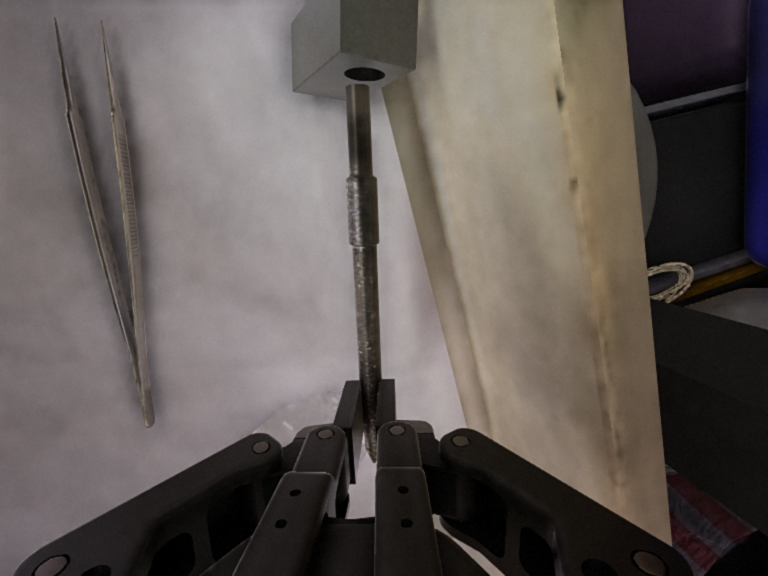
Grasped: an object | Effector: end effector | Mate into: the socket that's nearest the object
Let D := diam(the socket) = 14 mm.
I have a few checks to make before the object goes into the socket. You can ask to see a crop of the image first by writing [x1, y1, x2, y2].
[290, 10, 470, 190]
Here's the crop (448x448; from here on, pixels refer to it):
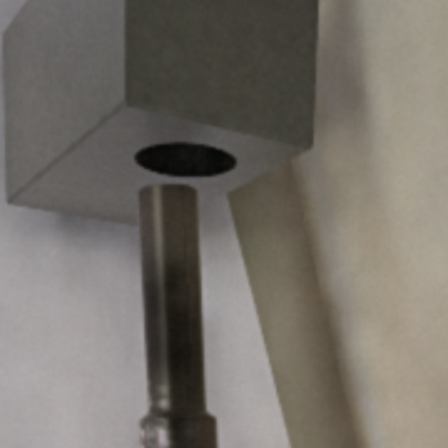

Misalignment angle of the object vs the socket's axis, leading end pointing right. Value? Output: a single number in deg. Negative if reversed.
-3

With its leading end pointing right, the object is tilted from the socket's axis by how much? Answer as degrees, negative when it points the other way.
-3

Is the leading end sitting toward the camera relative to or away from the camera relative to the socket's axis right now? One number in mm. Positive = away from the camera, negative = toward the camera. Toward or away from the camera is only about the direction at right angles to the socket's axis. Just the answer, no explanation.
-1.4

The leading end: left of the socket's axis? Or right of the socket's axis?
left
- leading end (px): [167, 190]
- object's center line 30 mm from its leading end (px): [177, 419]
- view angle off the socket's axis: 73°
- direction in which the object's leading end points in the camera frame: [-0.03, -0.97, -0.25]
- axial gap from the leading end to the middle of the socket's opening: 4.3 mm
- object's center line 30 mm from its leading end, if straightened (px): [165, 418]
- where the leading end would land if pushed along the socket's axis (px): [167, 156]
